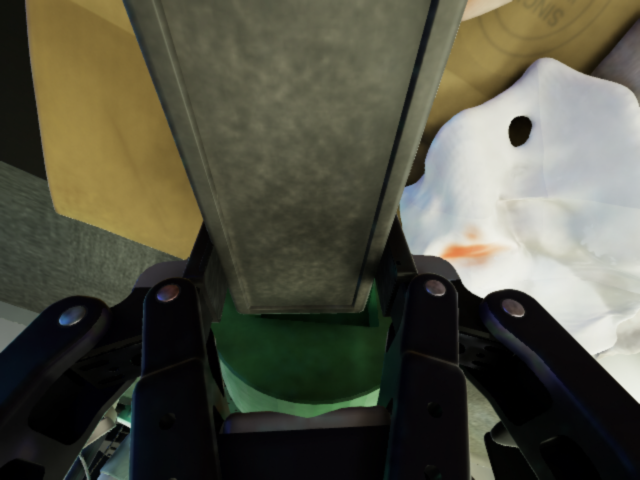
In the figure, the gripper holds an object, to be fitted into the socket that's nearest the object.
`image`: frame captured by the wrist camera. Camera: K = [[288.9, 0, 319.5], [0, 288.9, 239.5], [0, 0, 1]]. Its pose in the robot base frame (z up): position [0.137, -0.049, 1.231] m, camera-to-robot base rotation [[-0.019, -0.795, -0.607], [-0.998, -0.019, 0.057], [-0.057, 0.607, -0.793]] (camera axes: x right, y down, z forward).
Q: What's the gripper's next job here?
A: Swing the object's back end 12 deg away from the viewer, pivoting on its leading end. Roll it 6 deg clockwise, as seen from its back end. Move the object 6.8 mm to the right and 2.0 mm away from the viewer. Then guide it straight in.
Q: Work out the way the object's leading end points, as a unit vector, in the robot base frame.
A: [-0.98, 0.07, -0.20]
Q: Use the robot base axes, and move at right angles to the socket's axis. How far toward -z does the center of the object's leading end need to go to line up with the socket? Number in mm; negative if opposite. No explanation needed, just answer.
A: 2.5
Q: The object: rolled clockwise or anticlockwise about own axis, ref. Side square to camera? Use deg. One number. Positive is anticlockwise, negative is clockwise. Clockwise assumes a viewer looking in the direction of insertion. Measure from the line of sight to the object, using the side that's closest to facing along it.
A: -1
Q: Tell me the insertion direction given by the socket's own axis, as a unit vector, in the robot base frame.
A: [-1.00, 0.06, 0.00]
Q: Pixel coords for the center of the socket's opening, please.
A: (316, 294)
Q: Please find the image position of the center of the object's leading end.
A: (301, 286)
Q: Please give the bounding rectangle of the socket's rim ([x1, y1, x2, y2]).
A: [247, 266, 379, 327]
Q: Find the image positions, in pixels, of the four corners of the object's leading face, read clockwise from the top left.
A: (247, 261), (354, 261), (361, 314), (238, 316)
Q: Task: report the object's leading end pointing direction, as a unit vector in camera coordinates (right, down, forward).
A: [-0.04, 0.65, 0.75]
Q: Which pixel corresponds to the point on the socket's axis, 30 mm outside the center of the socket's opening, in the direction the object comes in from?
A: (318, 243)
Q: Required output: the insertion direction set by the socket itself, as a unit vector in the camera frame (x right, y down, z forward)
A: [-0.04, 0.79, 0.61]
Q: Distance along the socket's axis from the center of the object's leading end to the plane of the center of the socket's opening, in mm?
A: 7.2 mm
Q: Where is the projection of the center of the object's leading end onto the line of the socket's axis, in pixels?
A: (316, 283)
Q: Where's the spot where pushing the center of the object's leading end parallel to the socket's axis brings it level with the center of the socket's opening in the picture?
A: (301, 297)
